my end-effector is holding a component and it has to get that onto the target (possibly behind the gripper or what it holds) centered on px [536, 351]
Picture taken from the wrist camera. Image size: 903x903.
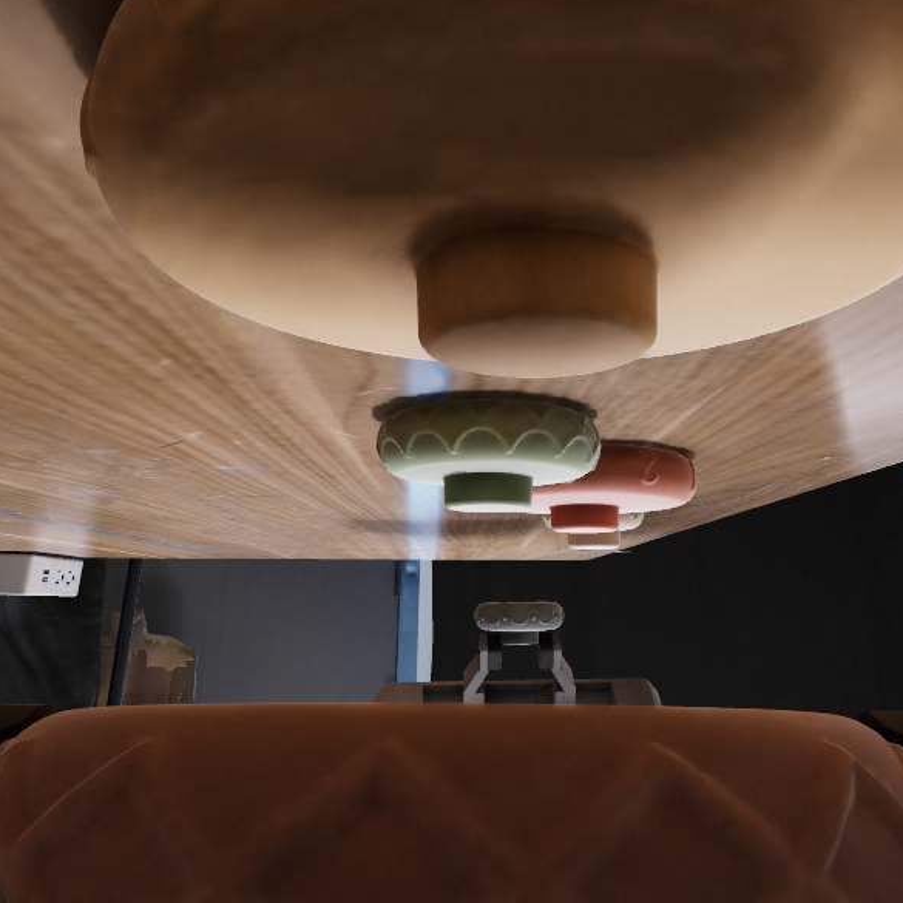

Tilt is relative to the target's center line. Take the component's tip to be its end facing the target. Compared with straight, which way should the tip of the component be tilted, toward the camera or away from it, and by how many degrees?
Toward the camera, 8°

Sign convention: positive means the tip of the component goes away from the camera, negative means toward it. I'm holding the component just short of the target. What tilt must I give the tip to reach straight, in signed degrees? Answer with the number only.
-8

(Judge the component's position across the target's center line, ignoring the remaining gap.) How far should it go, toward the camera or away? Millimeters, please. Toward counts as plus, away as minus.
-3.5 mm

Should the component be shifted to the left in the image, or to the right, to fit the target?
It should be shifted to the right.
